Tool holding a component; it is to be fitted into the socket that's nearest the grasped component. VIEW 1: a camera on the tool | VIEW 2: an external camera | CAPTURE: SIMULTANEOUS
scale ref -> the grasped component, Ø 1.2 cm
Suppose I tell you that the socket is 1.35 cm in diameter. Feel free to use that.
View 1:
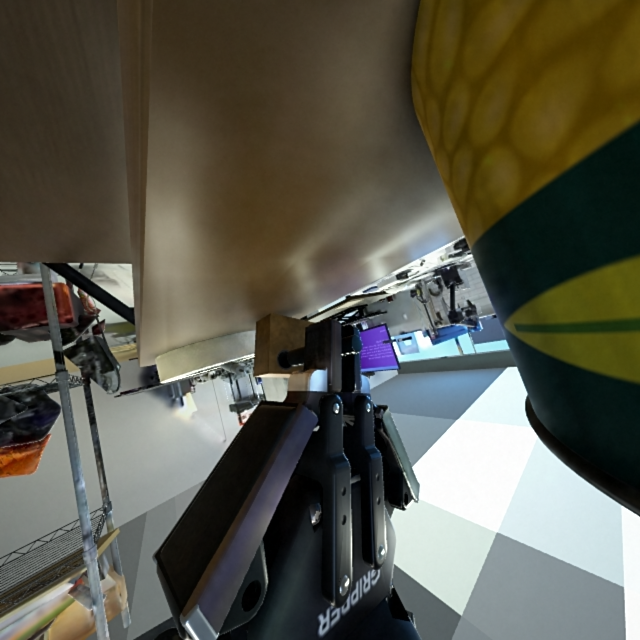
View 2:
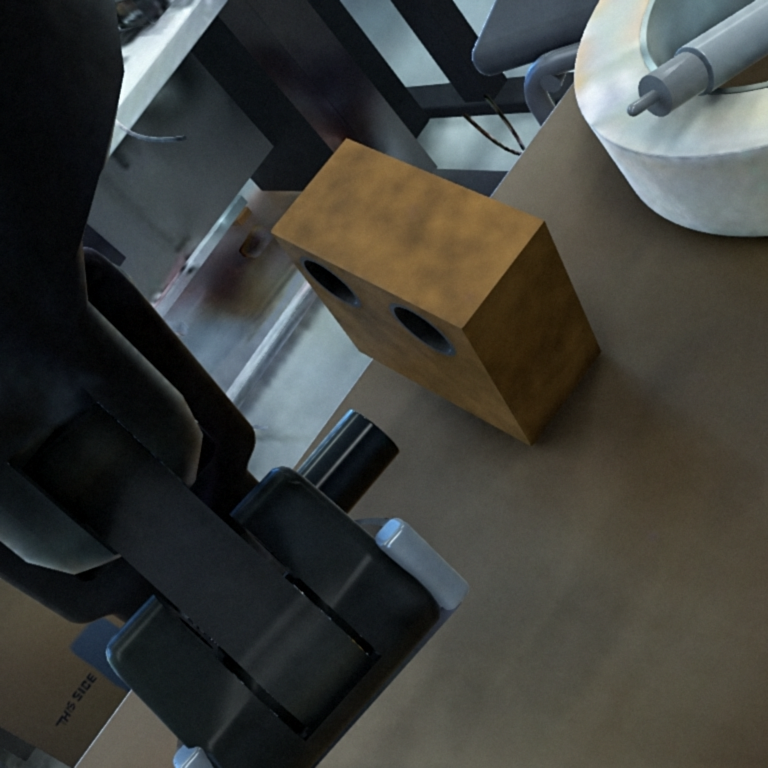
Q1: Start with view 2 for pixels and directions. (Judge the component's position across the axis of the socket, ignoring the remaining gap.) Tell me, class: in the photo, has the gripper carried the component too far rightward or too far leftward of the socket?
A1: It has carried it too far rightward.

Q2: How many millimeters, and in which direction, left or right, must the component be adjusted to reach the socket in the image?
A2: 4.5 mm, left

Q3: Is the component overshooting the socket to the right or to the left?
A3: right

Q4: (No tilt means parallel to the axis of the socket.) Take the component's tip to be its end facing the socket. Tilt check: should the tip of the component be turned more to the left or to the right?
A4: left

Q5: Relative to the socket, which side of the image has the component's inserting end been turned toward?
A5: Right

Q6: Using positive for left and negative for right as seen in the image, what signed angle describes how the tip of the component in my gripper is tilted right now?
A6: -3°

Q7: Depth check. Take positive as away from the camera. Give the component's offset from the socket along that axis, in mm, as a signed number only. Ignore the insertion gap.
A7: -6.2

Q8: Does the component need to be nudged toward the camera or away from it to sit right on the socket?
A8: Away from it
